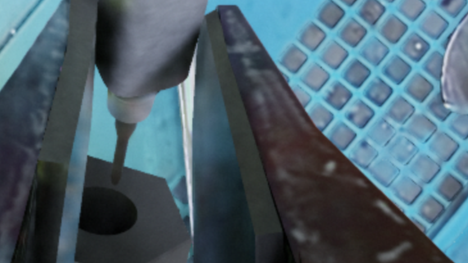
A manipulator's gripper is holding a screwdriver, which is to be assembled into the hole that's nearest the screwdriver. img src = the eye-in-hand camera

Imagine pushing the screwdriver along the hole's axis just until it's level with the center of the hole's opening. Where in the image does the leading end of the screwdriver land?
(109, 213)
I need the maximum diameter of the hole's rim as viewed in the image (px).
74 px
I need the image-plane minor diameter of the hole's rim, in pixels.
48 px
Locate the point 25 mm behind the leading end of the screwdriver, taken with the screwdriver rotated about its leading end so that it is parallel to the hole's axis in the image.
(134, 71)
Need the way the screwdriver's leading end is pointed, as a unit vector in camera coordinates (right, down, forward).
[-0.06, 0.60, 0.80]
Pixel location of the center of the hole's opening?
(101, 210)
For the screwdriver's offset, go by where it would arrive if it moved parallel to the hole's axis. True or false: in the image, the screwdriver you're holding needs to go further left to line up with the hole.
True
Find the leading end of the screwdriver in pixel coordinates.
(114, 184)
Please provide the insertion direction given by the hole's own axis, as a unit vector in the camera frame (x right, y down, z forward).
[-0.11, 0.84, 0.53]
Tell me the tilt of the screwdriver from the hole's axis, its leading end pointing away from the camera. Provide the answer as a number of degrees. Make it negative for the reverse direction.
+21.2
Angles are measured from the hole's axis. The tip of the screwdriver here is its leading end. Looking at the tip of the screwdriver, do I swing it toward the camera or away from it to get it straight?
Toward
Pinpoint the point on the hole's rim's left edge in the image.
(64, 203)
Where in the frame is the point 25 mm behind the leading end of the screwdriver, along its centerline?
(128, 107)
